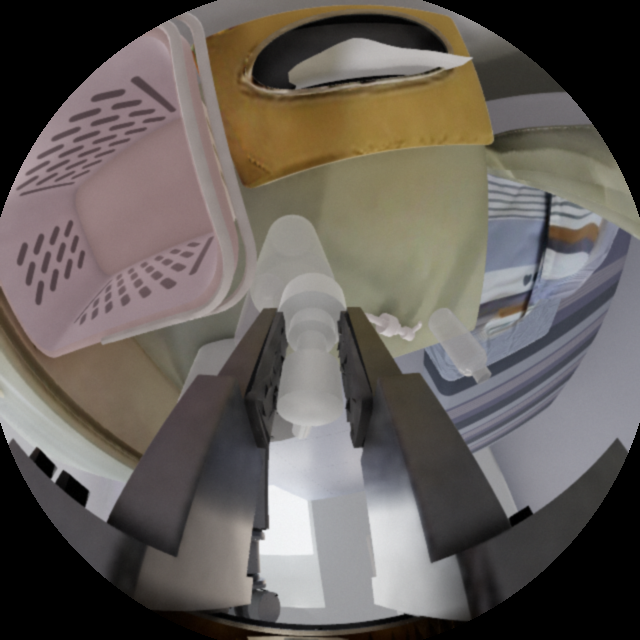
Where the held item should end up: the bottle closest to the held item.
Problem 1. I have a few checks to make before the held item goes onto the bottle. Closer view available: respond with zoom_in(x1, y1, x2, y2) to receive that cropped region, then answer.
zoom_in(140, 170, 430, 460)
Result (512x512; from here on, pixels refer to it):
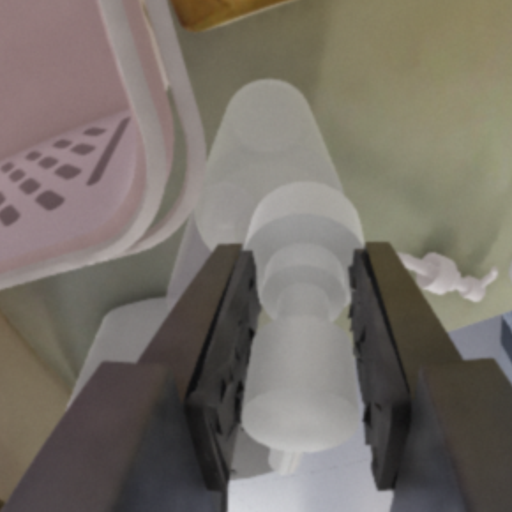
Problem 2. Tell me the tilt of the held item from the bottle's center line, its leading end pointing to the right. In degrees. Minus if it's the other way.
+7
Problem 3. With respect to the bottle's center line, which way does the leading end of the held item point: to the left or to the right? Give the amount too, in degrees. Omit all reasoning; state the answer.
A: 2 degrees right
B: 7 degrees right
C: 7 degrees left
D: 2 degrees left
B
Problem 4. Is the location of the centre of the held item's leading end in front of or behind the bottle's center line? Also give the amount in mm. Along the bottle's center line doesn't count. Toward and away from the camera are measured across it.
9.8 mm in front
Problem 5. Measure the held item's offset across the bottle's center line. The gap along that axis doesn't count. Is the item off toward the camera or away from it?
toward
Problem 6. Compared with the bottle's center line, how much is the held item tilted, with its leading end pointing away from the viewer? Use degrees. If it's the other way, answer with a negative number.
0
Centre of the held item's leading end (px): [305, 231]
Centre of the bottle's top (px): [270, 234]
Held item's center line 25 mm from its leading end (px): [302, 305]
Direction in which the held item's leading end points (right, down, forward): [0.00, -0.59, 0.81]
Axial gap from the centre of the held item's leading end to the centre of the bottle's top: 16.2 mm
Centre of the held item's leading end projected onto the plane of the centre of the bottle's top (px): [300, 199]
